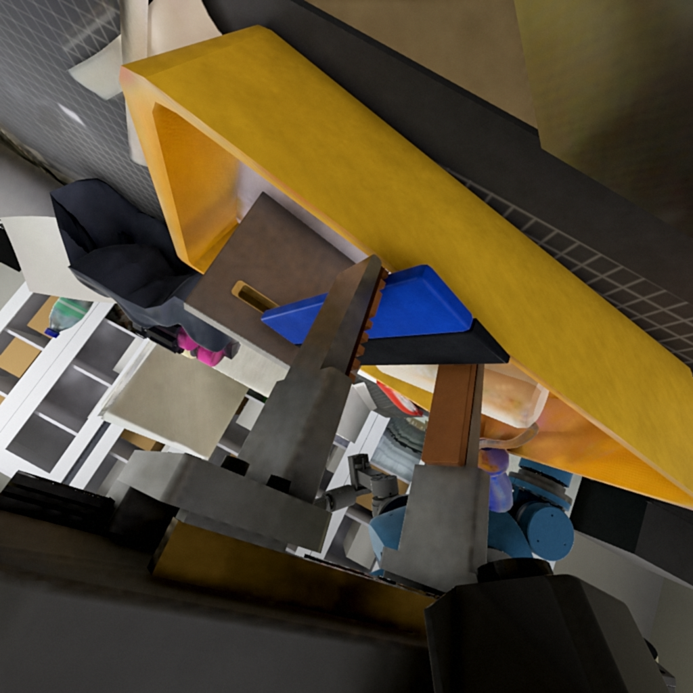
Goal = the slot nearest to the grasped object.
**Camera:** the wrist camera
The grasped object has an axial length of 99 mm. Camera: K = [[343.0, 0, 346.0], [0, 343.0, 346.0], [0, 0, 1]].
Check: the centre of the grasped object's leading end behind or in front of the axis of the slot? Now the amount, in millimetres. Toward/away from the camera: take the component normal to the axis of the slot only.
2 mm behind
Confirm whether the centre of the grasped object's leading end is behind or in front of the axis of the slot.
Behind
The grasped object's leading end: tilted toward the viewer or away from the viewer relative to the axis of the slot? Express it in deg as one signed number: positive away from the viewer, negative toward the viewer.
-14
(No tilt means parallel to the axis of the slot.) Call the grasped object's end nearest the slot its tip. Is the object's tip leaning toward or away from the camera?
It's leaning toward the camera.
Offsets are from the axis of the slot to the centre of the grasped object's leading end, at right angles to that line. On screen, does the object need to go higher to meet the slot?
Yes
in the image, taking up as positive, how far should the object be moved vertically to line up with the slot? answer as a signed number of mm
+15 mm
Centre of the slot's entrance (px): [281, 316]
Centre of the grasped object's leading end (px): [298, 342]
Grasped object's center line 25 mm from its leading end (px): [326, 339]
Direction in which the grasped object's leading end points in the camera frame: [-0.62, 0.04, 0.78]
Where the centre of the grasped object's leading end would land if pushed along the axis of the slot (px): [292, 342]
